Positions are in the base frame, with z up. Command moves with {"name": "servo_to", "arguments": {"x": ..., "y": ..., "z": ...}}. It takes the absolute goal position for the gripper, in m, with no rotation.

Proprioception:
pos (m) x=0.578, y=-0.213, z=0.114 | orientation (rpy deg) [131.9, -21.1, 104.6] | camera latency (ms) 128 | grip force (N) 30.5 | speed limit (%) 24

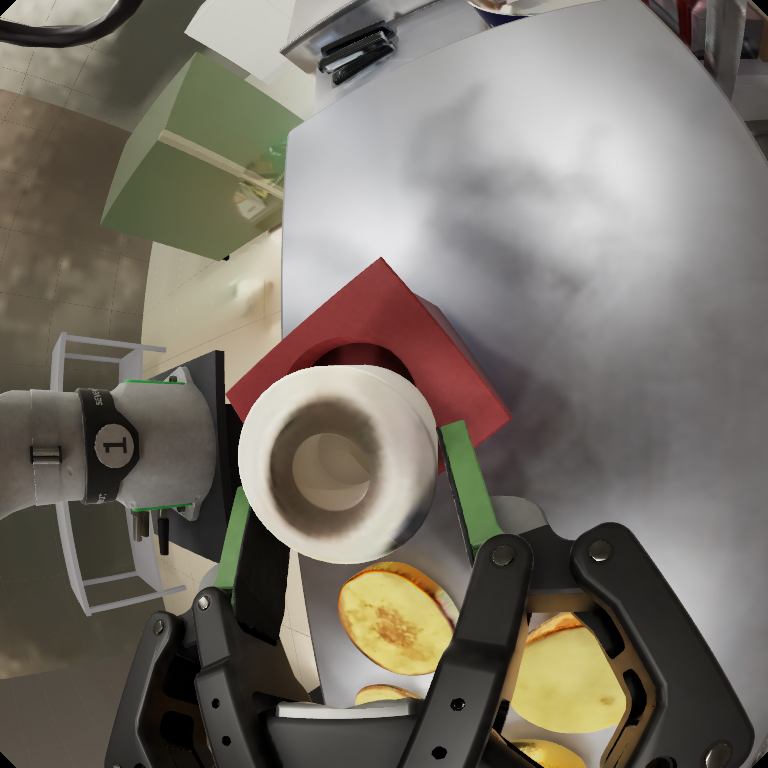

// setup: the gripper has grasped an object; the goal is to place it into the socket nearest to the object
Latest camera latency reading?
128 ms
